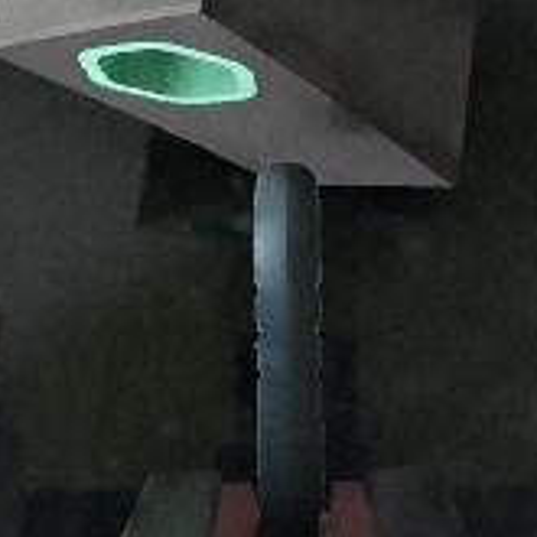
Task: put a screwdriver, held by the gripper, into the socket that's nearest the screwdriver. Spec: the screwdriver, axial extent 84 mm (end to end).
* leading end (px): [286, 167]
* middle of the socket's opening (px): [168, 75]
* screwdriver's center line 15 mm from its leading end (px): [289, 367]
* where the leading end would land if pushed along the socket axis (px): [295, 101]
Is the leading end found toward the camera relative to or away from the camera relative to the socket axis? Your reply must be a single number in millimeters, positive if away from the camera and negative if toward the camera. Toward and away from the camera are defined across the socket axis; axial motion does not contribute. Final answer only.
2.6
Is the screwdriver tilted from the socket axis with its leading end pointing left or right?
left
